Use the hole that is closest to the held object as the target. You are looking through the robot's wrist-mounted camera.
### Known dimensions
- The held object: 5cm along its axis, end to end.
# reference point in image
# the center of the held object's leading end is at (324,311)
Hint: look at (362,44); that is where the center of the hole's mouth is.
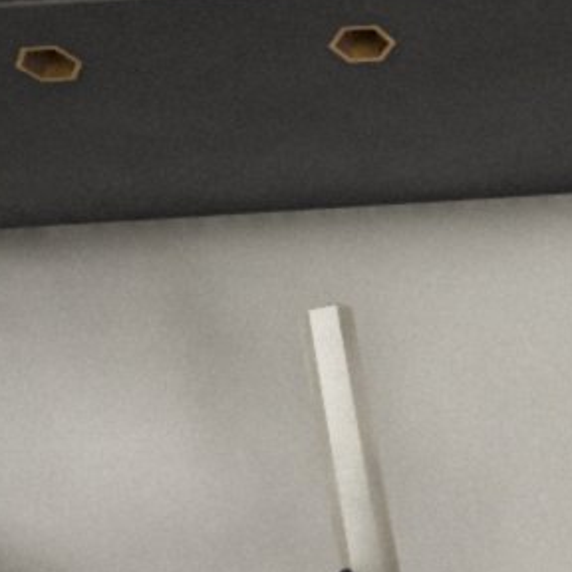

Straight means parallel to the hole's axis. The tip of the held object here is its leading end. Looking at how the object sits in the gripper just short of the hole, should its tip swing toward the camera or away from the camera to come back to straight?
Its tip should swing 8.8° away from the camera.
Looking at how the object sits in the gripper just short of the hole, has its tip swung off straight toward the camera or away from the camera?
Its tip has swung 8.8° toward the camera.
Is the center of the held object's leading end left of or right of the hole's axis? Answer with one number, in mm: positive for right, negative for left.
-4
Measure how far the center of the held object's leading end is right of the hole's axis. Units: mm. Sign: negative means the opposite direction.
-4
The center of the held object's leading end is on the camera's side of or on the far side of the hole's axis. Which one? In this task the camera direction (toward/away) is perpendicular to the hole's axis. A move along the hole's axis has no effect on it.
far side
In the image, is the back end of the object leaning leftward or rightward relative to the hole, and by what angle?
Rightward, 10.1°
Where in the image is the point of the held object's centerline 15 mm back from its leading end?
(351,462)
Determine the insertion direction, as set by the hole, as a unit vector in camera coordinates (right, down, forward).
[-0.05, -0.85, 0.53]
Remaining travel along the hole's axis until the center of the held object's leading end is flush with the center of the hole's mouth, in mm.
31 mm
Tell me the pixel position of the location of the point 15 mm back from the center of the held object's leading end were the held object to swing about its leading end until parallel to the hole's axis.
(323,460)
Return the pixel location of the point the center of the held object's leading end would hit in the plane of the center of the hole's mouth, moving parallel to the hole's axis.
(328,63)
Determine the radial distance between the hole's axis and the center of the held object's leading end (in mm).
5
